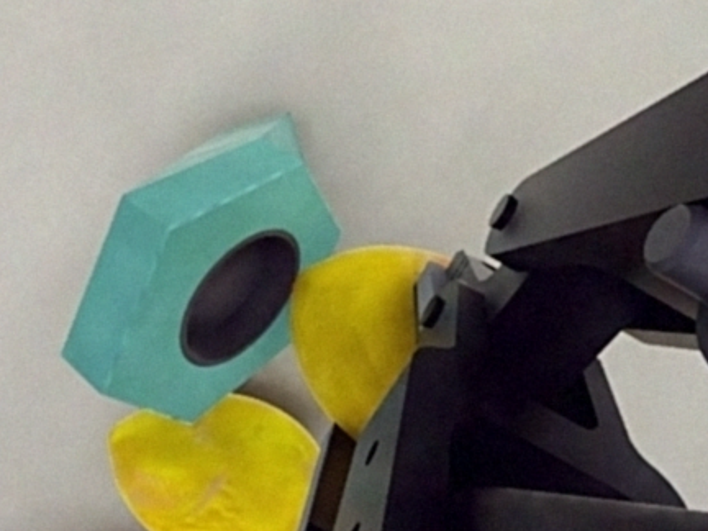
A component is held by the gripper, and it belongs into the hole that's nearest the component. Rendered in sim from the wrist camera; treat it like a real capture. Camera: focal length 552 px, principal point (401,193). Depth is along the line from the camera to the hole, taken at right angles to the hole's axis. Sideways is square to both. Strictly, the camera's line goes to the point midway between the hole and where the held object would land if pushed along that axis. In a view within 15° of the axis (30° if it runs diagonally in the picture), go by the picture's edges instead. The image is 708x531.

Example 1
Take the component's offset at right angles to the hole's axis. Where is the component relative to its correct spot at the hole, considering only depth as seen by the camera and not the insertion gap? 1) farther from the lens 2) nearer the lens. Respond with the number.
1
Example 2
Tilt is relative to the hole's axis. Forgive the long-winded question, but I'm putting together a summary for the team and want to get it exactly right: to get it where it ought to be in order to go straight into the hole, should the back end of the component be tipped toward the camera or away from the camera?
Toward
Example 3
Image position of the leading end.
(299,276)
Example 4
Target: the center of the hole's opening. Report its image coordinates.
(246,297)
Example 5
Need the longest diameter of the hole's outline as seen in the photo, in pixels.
149 px
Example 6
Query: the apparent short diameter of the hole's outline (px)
75 px
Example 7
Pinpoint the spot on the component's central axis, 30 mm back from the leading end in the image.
(389,338)
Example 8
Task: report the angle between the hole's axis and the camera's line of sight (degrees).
58 deg
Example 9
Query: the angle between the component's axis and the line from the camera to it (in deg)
66 deg
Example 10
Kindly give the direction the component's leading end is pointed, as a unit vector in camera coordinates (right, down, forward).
[-0.82, -0.46, 0.33]
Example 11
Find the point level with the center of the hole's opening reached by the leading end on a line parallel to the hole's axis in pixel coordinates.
(285,268)
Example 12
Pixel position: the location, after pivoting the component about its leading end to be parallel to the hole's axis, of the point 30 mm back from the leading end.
(388,335)
